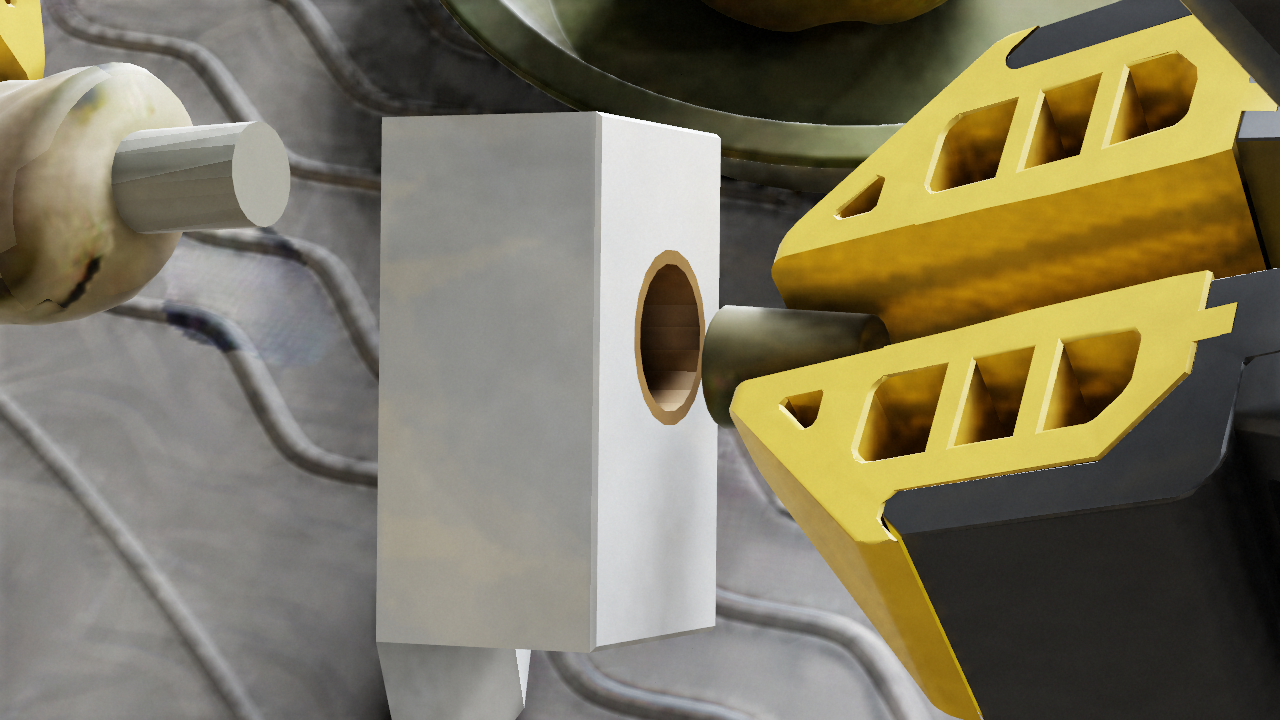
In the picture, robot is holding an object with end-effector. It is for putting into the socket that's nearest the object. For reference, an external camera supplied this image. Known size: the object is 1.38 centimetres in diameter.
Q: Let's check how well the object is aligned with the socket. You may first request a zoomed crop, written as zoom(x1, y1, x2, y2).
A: zoom(520, 220, 900, 600)
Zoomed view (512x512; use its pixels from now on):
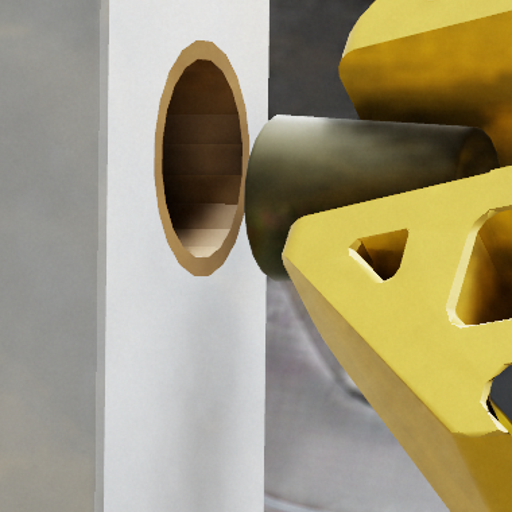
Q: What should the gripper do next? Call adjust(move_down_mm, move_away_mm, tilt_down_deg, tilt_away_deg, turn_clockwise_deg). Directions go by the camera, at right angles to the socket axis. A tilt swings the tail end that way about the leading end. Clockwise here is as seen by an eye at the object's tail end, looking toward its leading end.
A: adjust(-3.2, -5.5, -1, 1, 0)
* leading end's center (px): (275, 198)
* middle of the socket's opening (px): (203, 158)
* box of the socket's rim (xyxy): [162, 59, 242, 257]
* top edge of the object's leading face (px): (277, 114)
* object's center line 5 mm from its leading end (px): (331, 199)
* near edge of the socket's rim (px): (161, 157)
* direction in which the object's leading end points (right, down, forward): [-0.91, -0.02, 0.42]
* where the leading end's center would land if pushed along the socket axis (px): (229, 197)
